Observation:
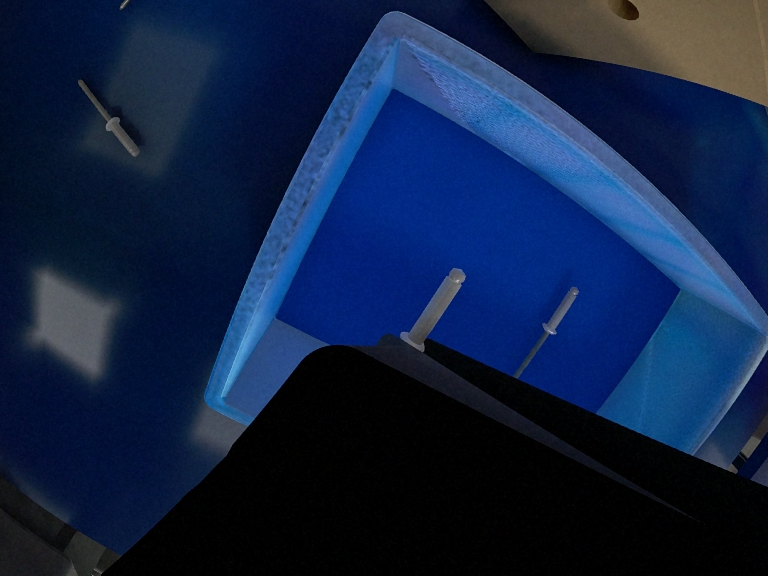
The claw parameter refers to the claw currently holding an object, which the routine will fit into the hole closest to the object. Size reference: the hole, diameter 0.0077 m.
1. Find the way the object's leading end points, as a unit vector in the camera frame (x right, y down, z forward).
[0.50, -0.82, -0.28]

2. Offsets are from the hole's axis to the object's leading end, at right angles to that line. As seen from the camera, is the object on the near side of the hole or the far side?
near

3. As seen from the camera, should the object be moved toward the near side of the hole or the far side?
far

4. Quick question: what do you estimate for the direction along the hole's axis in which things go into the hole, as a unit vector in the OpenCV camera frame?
[0.49, -0.83, -0.27]

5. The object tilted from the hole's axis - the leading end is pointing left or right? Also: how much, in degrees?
1° right

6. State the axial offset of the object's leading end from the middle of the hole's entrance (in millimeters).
68.2

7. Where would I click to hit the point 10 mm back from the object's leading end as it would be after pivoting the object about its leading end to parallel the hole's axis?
(434, 312)

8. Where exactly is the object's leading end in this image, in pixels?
(461, 269)

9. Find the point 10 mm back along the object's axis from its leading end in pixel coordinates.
(433, 312)

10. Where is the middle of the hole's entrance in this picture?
(623, 8)
